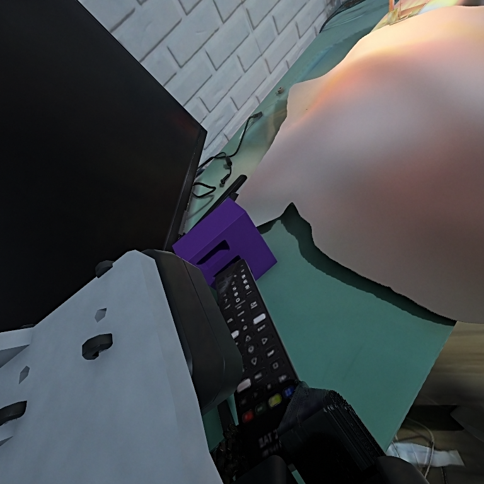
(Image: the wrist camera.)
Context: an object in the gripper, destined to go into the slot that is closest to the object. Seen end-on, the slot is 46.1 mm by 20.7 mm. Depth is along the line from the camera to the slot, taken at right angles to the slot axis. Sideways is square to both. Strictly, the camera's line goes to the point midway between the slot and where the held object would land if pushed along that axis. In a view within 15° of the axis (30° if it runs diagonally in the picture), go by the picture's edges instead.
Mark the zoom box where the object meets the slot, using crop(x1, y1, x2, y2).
crop(170, 210, 370, 410)
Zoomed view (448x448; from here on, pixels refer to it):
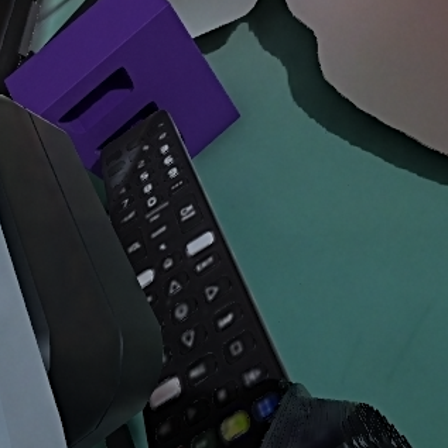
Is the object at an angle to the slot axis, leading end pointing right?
yes
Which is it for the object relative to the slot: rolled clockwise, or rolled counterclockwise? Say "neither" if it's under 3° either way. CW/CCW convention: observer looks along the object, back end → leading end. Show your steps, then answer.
Across its leading end, its midline runs from (110, 157) to (169, 117)
Matched to the slot, that would run from (110, 157) to (169, 117)
So it's rolled about 0°
So: neither
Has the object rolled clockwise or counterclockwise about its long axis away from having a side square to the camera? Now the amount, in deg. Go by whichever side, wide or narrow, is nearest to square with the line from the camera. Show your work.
Across its leading end, its midline runs from (110, 157) to (169, 117)
Square to the camera, that would run from (104, 148) to (173, 126)
So it's rolled about 20° counterclockwise
So: 20° counterclockwise
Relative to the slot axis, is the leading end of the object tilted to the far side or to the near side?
far side
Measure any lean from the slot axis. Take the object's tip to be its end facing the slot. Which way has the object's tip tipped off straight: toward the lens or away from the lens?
Away from the lens, by 15°.
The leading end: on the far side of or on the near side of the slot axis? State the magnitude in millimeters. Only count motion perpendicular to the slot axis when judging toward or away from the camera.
10.5 mm to the near side
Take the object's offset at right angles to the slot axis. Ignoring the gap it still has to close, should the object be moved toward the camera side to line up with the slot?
No
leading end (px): (139, 137)
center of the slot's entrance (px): (131, 133)
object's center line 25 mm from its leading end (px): (148, 165)
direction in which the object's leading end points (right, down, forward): [-0.22, -0.45, 0.86]
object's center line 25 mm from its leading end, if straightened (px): (161, 167)
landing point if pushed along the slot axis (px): (127, 121)
